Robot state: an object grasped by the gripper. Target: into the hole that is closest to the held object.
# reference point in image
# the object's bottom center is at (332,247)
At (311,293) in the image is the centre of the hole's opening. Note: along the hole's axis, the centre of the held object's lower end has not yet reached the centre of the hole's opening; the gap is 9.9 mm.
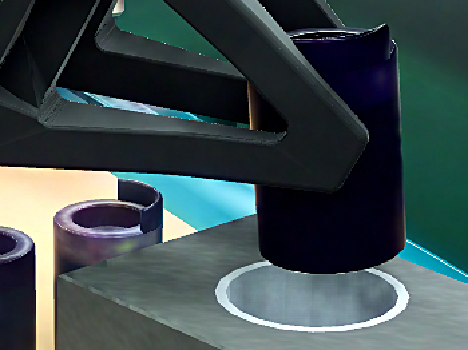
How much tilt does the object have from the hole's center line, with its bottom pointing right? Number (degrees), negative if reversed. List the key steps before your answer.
Bottom at (332,247)
30 mm back along its center line: (324,110)
If it were straight, that would be at (337,109)
The difference has a component of 12.4 px left
At about 4.95 px/mm, that's 12.4 / 4.95 = 2.5 mm
Its top leans asin(2.5 / 30) = 5° that way, so its bottom points right
Answer: 5

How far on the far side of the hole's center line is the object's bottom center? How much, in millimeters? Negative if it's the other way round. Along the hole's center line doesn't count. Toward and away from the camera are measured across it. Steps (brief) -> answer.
Bottom at (332,247), hole at (311,293)
Gap along the axis ≈ 9.9 mm
Pushed straight in, it lands at (331,291)
Its miss has a component of 2.3 px farther from the camera
Scale that way ≈ 1.83 px/mm
Offset = 2.3 / 1.83 = 1.3 mm
Answer: 1.3
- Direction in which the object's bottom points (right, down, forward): [0.07, 0.94, 0.35]
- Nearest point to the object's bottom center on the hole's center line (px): (313,248)
